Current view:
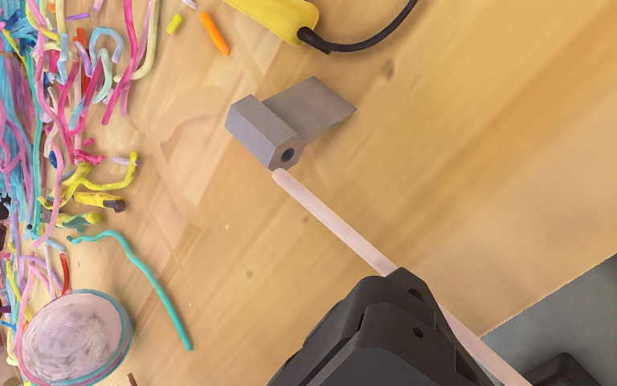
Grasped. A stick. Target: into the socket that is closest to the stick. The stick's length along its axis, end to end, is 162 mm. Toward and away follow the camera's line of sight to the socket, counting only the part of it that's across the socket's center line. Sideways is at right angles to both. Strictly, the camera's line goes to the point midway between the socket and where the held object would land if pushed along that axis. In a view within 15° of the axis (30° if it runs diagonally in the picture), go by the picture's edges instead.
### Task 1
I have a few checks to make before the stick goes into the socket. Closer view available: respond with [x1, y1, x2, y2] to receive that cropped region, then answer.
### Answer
[210, 110, 320, 220]
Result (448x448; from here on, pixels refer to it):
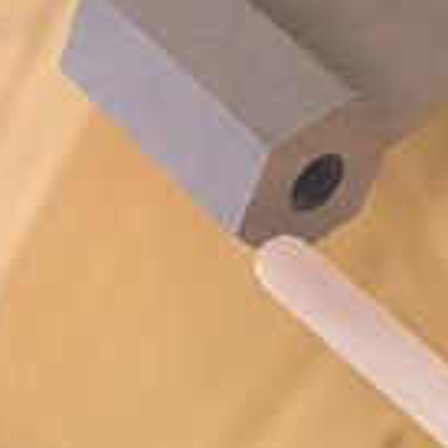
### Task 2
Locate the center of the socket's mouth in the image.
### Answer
(317, 183)
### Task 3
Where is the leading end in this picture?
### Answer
(265, 247)
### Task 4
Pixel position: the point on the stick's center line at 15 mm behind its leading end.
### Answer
(351, 322)
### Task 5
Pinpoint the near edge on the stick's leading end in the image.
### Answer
(258, 242)
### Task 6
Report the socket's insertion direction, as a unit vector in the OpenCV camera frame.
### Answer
[-0.66, -0.62, 0.43]
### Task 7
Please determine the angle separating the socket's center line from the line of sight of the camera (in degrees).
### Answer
58.7 degrees
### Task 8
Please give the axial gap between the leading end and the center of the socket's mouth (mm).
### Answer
4.3 mm
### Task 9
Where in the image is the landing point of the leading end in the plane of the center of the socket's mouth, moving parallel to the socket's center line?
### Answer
(244, 227)
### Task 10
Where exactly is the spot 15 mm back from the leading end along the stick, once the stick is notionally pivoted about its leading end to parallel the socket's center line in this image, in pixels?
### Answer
(341, 321)
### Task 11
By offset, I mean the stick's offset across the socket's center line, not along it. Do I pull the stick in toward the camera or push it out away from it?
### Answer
Push it out away from the camera, 5.5 mm.
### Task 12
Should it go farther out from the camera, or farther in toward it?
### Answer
Farther out from the camera, 5.5 mm.
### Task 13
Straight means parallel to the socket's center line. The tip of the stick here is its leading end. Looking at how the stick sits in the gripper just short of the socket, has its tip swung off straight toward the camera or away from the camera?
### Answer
Its tip has swung 10.7° toward the camera.
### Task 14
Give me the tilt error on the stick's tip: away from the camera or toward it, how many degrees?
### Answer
Toward the camera, 10.7°
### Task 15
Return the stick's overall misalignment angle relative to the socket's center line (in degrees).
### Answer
10.9 degrees
